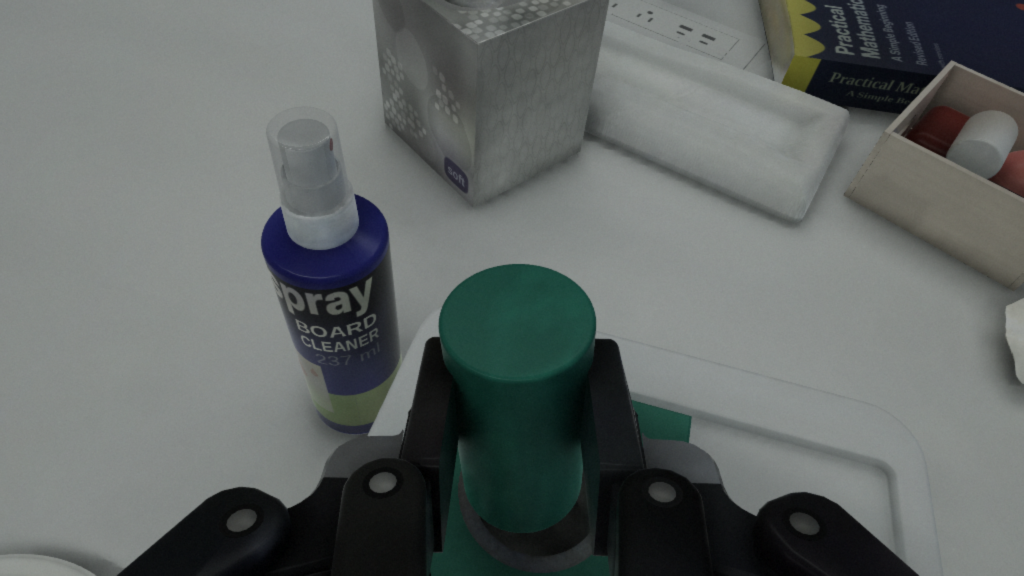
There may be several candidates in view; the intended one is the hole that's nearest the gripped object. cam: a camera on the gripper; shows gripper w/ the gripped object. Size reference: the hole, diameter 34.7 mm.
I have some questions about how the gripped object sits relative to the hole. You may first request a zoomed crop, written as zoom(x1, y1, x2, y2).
zoom(360, 206, 730, 576)
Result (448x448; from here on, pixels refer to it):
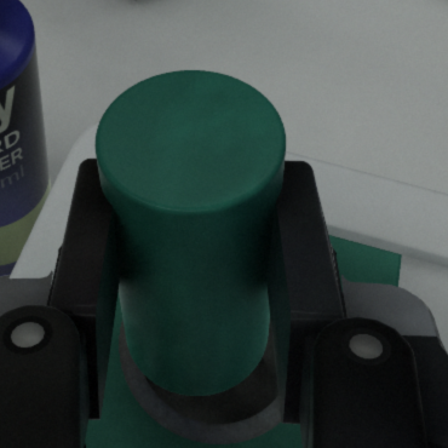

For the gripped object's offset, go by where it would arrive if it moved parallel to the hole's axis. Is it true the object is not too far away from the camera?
Yes

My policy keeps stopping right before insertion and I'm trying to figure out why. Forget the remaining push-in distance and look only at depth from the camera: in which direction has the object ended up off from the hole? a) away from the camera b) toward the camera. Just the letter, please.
b

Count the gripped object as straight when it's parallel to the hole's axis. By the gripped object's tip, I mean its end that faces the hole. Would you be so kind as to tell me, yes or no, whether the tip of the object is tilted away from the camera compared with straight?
No

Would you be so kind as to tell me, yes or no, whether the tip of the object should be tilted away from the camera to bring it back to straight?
Yes

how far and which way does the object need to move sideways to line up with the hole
4.6 mm right

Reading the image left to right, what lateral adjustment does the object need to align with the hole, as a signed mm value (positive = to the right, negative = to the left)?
+4.6 mm

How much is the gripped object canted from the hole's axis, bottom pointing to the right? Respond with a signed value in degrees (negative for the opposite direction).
7
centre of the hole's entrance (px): [215, 342]
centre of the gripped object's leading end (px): [196, 328]
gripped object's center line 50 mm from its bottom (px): [192, 174]
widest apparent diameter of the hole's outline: 159 px
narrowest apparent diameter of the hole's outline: 150 px
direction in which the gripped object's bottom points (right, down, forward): [0.03, 0.70, 0.71]
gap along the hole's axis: 13.9 mm
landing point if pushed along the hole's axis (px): [191, 352]
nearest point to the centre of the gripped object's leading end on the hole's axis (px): [222, 317]
